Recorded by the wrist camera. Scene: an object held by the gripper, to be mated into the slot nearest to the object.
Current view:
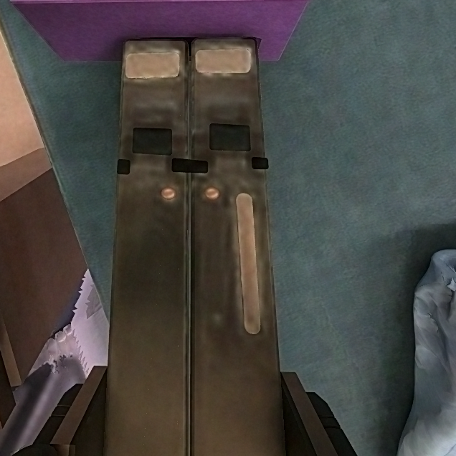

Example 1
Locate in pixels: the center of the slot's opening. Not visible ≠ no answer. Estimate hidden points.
(197, 47)
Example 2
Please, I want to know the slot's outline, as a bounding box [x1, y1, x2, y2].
[133, 36, 262, 56]
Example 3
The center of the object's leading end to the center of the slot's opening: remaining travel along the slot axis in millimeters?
3 mm
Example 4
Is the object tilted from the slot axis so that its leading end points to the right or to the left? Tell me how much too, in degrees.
Left, 1°
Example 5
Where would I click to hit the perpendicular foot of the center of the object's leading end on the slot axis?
(197, 53)
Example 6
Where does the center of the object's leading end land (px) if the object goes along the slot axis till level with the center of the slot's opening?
(189, 36)
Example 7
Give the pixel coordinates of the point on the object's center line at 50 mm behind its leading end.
(189, 157)
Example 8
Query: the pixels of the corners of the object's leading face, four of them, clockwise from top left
(123, 37), (256, 35), (250, 48), (131, 49)
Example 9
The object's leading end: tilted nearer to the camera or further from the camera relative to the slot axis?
Nearer
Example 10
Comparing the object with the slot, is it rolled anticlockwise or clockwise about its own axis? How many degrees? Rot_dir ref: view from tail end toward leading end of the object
0°
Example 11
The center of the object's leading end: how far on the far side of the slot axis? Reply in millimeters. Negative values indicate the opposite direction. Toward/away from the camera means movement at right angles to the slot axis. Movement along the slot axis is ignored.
-9
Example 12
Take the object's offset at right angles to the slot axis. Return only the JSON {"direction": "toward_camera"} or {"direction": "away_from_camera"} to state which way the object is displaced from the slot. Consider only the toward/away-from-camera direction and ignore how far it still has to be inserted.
{"direction": "toward_camera"}
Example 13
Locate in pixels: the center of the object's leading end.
(189, 43)
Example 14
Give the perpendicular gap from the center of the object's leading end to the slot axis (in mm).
10 mm
